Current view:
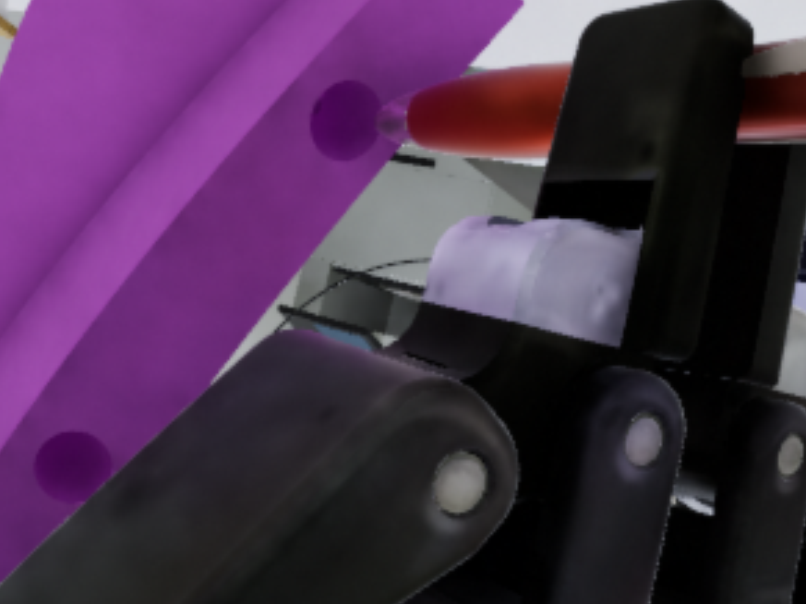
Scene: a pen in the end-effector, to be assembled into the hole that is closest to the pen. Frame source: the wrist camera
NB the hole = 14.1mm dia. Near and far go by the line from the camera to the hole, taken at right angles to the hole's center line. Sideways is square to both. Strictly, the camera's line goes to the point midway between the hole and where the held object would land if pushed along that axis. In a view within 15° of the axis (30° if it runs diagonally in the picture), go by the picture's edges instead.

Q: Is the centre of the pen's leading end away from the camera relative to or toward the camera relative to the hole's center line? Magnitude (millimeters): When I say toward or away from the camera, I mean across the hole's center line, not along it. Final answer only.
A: Away, 5.6 mm
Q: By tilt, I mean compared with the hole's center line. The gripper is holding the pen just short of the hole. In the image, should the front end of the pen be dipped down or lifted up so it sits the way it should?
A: up
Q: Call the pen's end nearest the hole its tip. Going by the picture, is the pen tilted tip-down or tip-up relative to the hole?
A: tip-down
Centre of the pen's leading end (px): [382, 122]
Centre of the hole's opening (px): [346, 121]
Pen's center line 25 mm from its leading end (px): [468, 117]
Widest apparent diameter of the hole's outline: 83 px
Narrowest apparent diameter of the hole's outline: 70 px
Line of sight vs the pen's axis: 32°
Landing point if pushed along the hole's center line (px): [377, 119]
